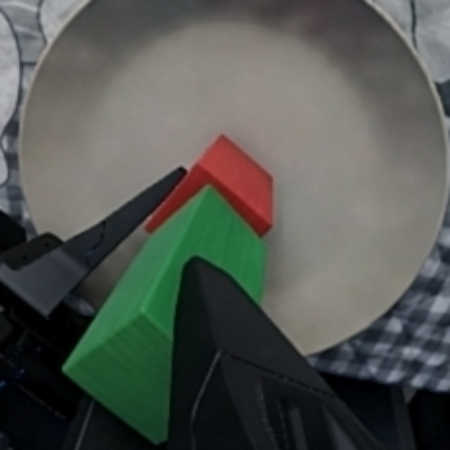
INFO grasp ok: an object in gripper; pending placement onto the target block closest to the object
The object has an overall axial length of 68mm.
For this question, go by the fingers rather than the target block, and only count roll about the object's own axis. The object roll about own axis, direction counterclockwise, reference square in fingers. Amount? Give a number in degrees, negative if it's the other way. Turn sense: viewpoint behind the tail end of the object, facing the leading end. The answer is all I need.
-6
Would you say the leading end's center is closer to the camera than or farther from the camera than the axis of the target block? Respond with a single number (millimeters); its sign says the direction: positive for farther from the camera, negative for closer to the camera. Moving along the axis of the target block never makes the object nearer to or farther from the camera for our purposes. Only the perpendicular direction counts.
3
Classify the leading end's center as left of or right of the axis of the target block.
Right
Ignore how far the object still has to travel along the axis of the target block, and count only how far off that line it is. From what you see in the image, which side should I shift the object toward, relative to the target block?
The left
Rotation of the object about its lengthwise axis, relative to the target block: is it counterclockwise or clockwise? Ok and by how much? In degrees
7° clockwise
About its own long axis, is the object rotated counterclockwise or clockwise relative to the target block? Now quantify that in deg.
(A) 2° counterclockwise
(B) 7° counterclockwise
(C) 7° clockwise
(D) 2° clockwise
C
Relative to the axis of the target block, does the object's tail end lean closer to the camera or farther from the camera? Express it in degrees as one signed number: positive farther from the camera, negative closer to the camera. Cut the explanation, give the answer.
0
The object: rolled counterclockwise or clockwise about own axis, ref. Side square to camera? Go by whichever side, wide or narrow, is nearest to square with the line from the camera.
Clockwise
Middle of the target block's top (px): [205, 227]
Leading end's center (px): [208, 239]
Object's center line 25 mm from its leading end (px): [194, 277]
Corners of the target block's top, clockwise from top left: [197, 161], [274, 226], [212, 285], [141, 229]
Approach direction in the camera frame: [0.24, -0.52, 0.82]
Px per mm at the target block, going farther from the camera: 2.7
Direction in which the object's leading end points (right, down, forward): [0.24, -0.52, 0.82]
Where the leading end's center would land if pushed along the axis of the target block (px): [209, 237]
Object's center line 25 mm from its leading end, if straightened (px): [193, 277]
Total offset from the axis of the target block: 4 mm
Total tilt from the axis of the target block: 0°
